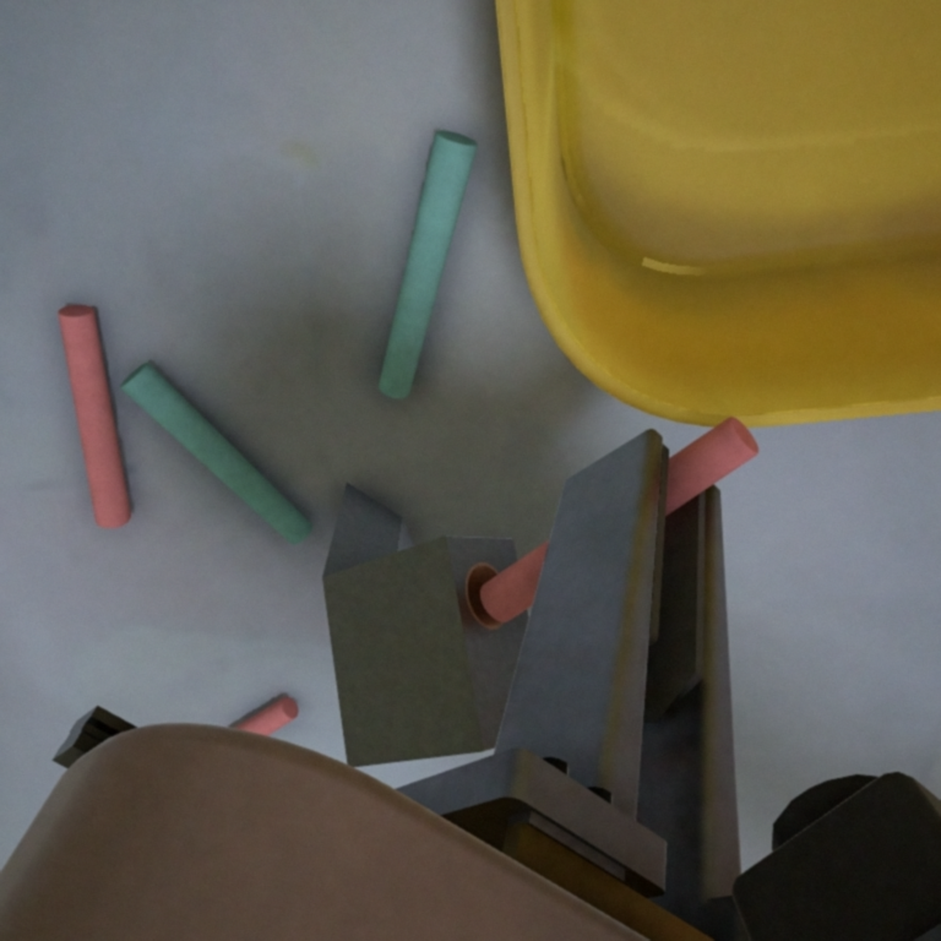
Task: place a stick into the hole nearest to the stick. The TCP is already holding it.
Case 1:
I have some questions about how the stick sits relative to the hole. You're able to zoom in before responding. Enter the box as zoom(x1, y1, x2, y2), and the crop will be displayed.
zoom(420, 540, 580, 700)
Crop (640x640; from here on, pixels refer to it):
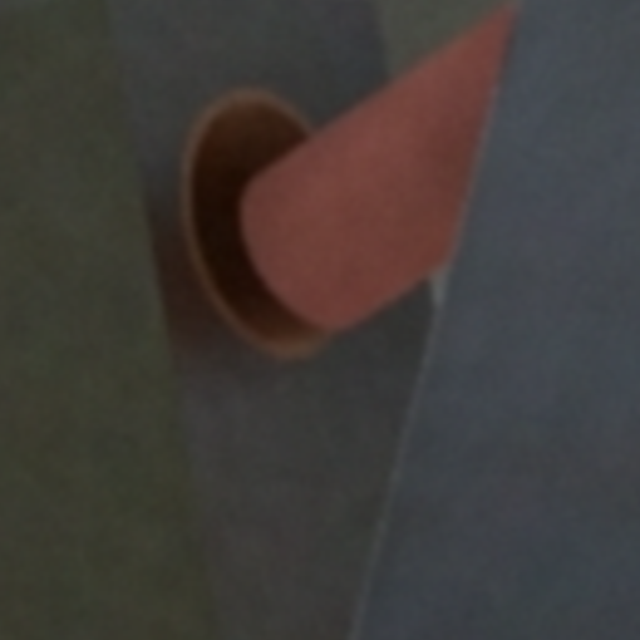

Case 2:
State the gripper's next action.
Tilt the stick's back end 16 deg down in the image, pivoting on its leading end. Shift the stick 2.2 mm up in the image. Then push it straight in.

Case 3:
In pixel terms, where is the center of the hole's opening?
(271, 221)

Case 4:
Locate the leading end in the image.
(302, 251)

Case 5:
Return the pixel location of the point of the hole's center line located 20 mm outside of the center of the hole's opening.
(533, 151)

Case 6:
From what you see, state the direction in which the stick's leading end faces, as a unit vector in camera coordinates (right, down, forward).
[-0.66, 0.54, 0.52]

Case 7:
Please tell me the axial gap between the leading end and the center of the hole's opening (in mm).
2.9 mm

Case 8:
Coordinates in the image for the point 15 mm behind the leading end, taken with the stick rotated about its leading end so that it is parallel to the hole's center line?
(501, 199)

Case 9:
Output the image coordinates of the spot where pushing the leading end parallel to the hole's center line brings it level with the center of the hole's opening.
(265, 261)
